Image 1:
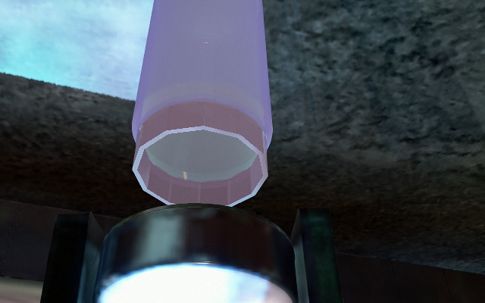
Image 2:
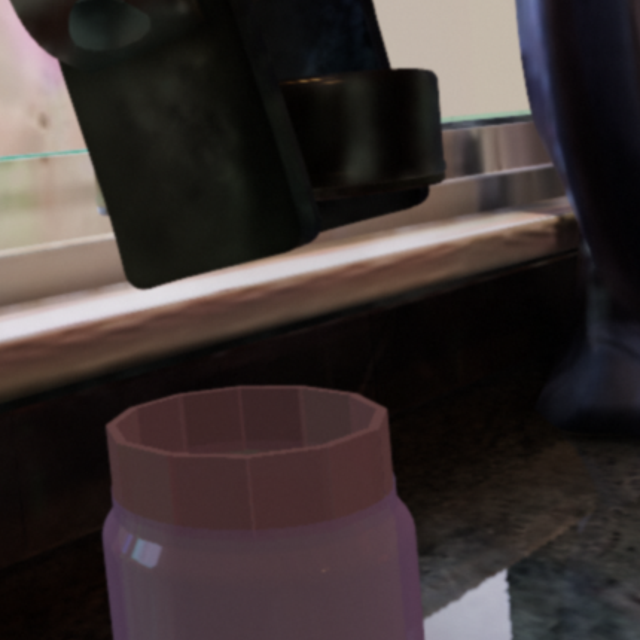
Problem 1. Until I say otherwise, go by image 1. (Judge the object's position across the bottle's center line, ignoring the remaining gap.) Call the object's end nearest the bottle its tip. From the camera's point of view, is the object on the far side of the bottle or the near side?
The near side
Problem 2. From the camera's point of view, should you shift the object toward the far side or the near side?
The far side
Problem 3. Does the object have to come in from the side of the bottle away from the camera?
No
